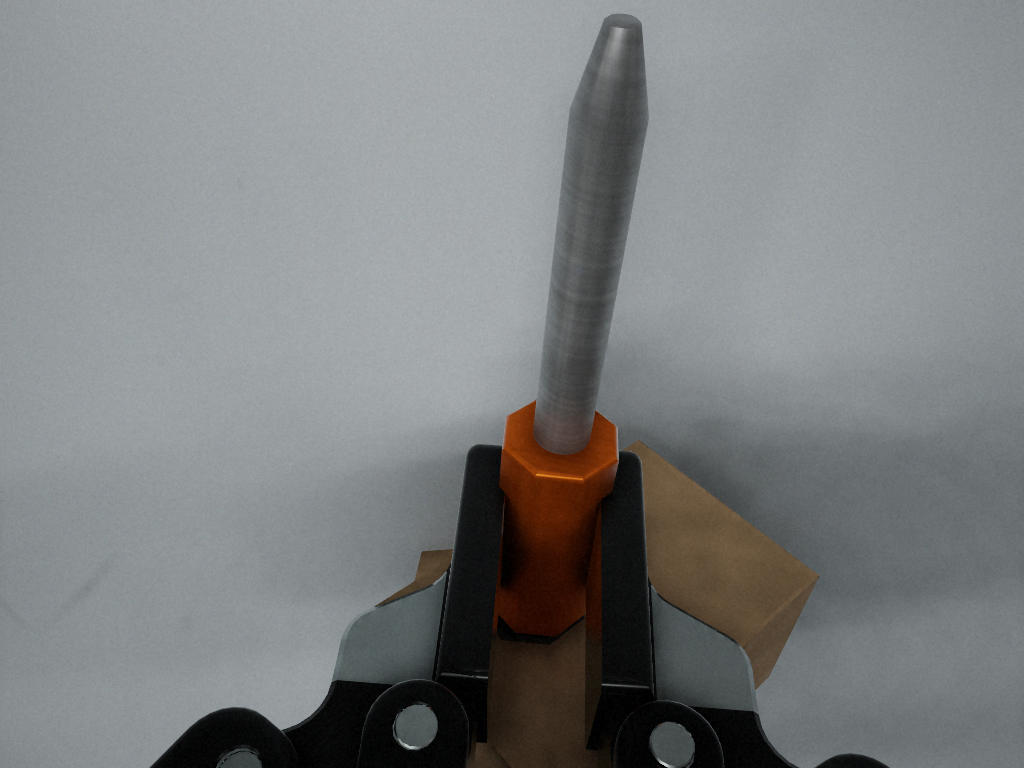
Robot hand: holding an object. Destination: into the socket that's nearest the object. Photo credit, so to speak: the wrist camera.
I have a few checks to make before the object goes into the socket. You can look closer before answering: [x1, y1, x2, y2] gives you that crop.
[280, 300, 710, 730]
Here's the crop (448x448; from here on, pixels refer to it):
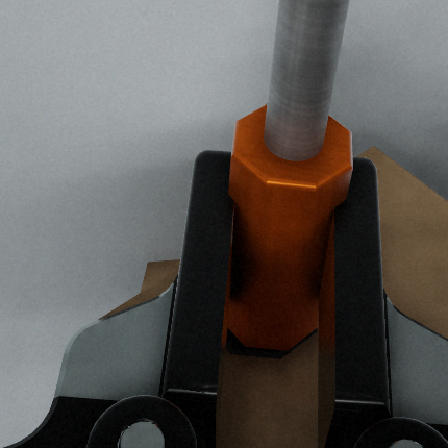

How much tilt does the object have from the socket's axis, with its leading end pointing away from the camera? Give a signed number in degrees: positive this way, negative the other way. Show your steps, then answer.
If it were straight, the object would be seen about 35° from end-on
It's seen about 33° from end-on
Its rear end leans 35 - 33 = 2° towards the camera, so its leading end points away from the camera
=> 2

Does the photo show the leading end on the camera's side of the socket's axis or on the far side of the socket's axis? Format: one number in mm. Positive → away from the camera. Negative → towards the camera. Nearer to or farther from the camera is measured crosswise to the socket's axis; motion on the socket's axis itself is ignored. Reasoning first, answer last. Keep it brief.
Leading end at (268, 308), socket at (259, 305)
Gap along the axis ≈ 2.2 mm
Pushed straight in, it lands at (267, 316)
Its miss has a component of 9.8 px towards the camera
Scale that way ≈ 5.04 px/mm
Offset = 9.8 / 5.04 = 1.9 mm
=> -1.9

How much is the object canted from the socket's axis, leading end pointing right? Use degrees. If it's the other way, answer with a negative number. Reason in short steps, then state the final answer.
Leading end at (268, 308)
50 mm back along its center line: (301, 83)
If it were straight, that would be at (299, 73)
The difference has a component of 3.5 px right
At about 7.98 px/mm, that's 3.5 / 7.98 = 0.4 mm
Its rear end leans asin(0.4 / 50) = 0° that way
=> 0

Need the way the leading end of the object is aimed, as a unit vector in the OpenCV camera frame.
[-0.06, 0.74, 0.67]

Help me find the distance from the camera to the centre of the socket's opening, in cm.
14.6 cm

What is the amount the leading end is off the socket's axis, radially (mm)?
2.5
